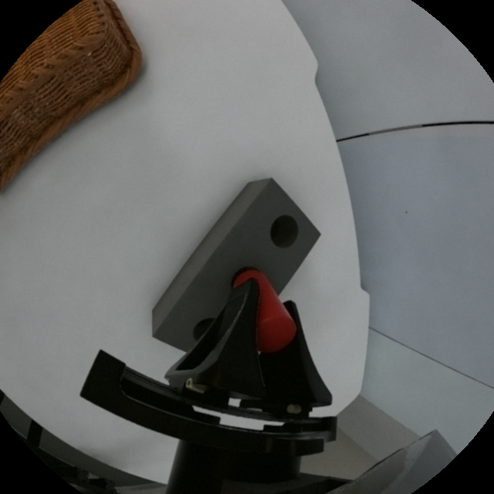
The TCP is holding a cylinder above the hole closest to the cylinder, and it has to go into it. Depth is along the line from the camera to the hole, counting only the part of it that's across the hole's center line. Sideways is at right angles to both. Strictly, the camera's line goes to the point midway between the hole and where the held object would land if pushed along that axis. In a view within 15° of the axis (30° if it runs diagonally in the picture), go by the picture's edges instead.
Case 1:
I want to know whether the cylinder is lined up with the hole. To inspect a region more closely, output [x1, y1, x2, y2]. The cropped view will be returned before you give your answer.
[210, 260, 340, 390]
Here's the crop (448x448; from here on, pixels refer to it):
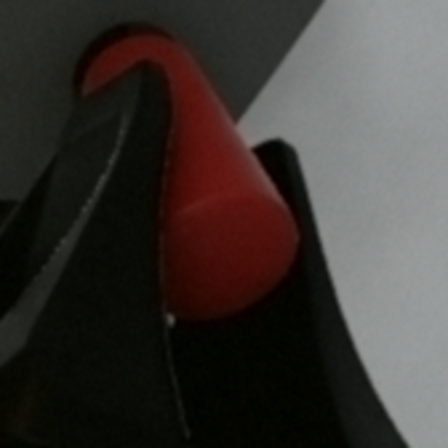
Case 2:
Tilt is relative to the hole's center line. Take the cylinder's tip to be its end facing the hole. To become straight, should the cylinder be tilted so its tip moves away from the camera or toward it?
It should be tilted so its tip moves toward the camera.
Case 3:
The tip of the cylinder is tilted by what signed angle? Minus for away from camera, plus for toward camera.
-5.3°
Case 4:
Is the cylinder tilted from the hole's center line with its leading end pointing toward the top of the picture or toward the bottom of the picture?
up
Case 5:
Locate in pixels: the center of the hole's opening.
[128, 79]
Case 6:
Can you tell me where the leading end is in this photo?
[140, 88]
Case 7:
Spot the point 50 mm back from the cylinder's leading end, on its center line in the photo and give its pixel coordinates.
[202, 226]
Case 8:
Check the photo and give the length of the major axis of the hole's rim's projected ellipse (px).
120 px
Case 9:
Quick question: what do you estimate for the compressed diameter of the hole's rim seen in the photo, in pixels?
101 px
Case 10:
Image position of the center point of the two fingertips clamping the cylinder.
[194, 122]
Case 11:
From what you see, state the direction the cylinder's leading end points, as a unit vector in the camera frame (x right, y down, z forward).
[-0.19, -0.30, 0.94]
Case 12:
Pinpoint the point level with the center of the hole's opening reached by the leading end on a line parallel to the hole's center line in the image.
[130, 79]
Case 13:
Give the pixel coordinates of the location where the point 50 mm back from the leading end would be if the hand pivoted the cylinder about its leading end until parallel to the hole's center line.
[264, 192]
